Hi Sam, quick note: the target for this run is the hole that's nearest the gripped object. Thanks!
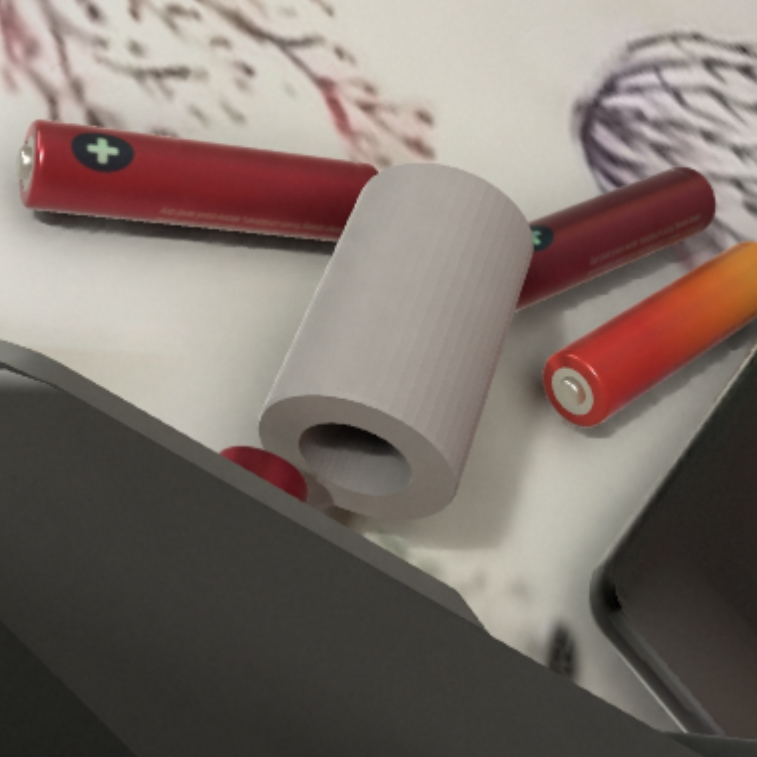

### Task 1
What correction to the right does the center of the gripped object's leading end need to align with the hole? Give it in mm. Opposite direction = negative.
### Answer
8

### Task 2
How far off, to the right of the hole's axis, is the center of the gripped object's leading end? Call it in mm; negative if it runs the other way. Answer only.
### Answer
-8

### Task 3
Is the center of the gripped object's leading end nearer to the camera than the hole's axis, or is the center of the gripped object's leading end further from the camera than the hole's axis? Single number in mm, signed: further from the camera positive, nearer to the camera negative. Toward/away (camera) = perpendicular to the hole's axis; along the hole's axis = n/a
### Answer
4

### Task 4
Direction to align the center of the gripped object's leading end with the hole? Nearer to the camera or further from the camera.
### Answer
Nearer
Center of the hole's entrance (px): x=354, y=460
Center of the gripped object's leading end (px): x=267, y=463
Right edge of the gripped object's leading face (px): x=314, y=483
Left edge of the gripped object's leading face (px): x=220, y=444
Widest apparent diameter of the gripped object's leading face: 99 px
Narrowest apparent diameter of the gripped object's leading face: 48 px
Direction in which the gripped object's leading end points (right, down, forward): [0.32, -0.71, 0.62]
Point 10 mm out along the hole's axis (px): x=320, y=549
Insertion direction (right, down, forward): [0.33, -0.70, 0.63]
